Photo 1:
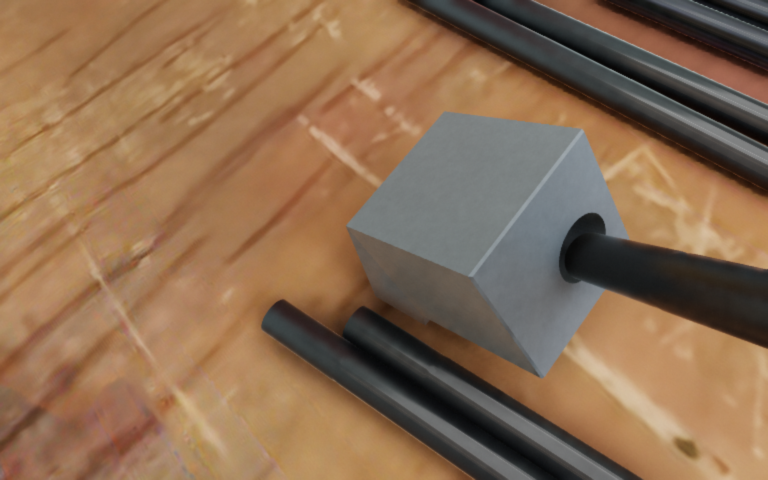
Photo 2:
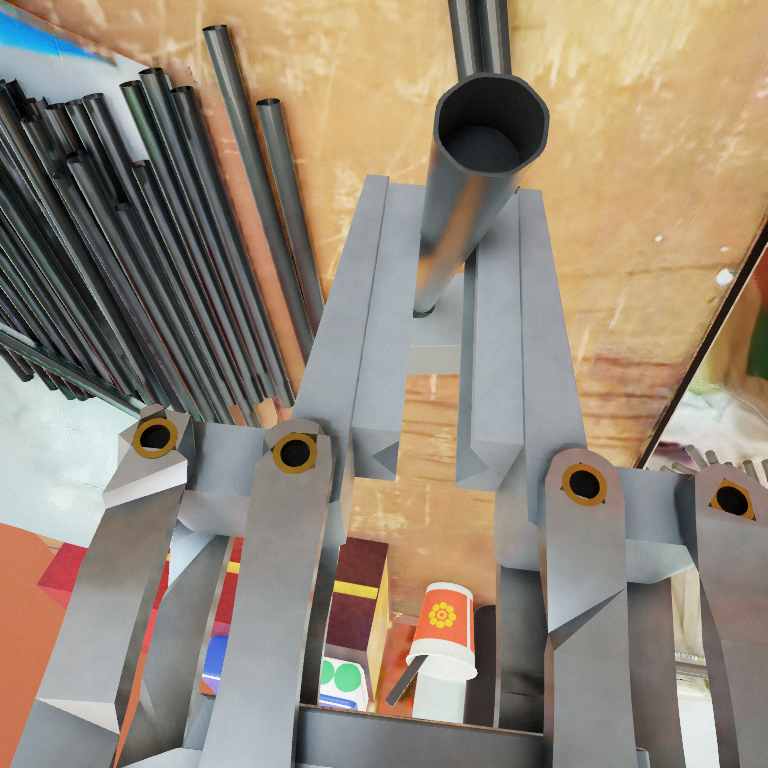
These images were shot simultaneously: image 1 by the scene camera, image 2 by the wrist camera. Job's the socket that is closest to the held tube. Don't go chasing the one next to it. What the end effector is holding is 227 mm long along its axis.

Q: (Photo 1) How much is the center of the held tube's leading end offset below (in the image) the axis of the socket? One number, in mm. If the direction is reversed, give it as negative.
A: 1.4
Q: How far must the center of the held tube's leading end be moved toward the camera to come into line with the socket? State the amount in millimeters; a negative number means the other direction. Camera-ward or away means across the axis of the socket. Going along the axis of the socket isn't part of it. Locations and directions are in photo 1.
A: -1.1
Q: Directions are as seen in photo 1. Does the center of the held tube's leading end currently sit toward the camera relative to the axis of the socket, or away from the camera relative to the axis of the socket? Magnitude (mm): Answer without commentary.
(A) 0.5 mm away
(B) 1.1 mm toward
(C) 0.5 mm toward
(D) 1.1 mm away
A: B
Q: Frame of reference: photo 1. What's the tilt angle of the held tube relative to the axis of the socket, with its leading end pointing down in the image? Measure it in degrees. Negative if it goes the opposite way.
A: 1
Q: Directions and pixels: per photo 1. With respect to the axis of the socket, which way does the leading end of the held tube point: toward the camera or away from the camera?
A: away
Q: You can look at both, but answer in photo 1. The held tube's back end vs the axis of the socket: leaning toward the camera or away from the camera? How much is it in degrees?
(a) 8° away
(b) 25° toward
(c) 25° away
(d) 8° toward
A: b
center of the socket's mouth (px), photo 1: [583, 248]
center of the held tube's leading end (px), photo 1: [586, 256]
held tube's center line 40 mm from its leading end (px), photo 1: [727, 296]
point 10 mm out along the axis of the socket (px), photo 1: [622, 260]
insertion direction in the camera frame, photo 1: [-0.60, -0.25, 0.76]
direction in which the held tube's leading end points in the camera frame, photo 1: [-0.24, -0.14, 0.96]
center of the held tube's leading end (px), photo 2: [421, 302]
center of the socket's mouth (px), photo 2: [419, 304]
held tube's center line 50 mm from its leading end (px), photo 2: [425, 293]
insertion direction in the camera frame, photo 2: [0.22, 0.31, 0.93]
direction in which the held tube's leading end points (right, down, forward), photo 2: [0.04, -0.07, 1.00]
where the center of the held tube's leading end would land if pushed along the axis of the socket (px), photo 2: [422, 304]
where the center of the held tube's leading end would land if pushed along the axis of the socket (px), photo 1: [578, 253]
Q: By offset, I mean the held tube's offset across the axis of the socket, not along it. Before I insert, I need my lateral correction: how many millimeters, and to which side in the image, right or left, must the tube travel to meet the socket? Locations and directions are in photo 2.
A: 1.6 mm, left
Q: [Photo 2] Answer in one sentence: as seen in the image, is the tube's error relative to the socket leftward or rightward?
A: Its error is rightward.
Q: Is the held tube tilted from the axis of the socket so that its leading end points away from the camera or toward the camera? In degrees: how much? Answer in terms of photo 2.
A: away, 24°
